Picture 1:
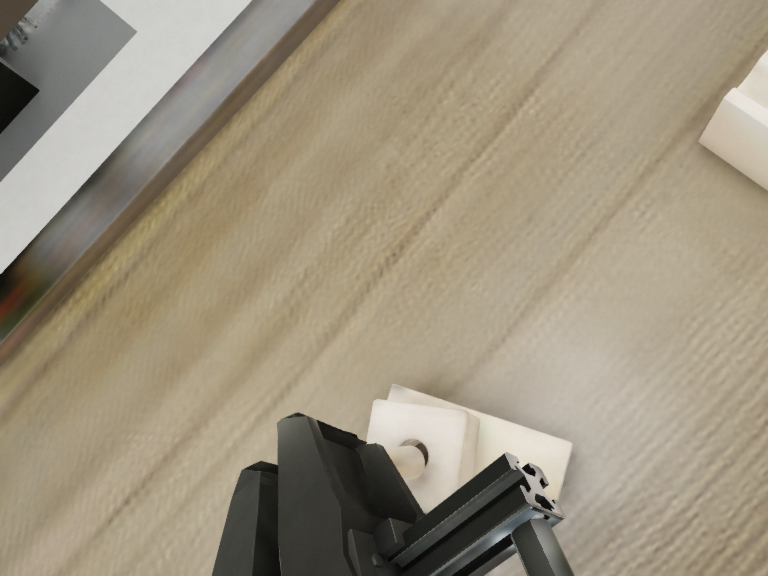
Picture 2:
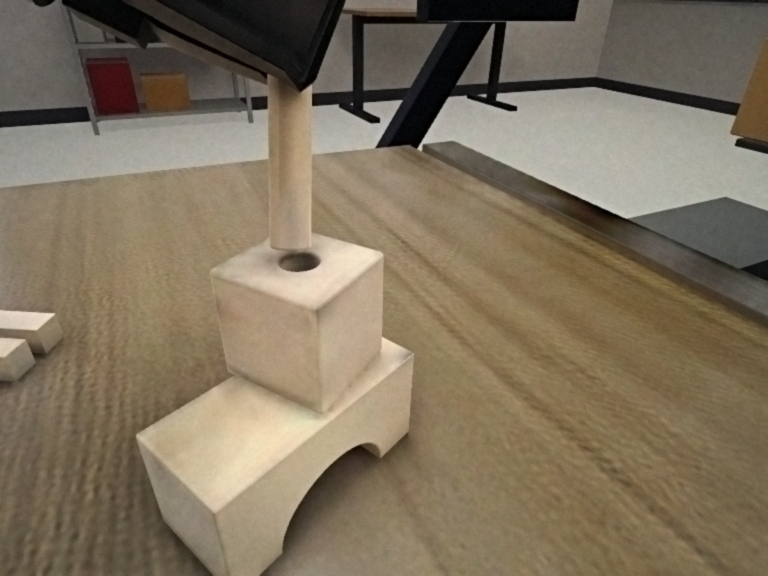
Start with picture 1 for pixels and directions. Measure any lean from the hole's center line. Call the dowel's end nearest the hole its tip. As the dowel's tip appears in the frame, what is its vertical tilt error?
Tip tilted up
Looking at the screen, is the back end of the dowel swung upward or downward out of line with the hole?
downward
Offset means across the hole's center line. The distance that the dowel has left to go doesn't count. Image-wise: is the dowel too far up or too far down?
Too far down
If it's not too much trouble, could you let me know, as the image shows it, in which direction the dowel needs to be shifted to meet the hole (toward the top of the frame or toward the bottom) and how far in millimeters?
Toward the top of the frame, 1.8 mm
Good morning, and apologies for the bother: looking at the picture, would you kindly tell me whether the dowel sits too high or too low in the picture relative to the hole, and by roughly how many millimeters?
Too low, by 1.8 mm
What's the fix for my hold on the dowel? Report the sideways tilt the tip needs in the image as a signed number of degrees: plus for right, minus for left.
-17°
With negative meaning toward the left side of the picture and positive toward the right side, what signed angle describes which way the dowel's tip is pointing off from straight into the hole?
+17°
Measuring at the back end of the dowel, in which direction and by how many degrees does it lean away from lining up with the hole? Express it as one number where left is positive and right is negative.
+17°
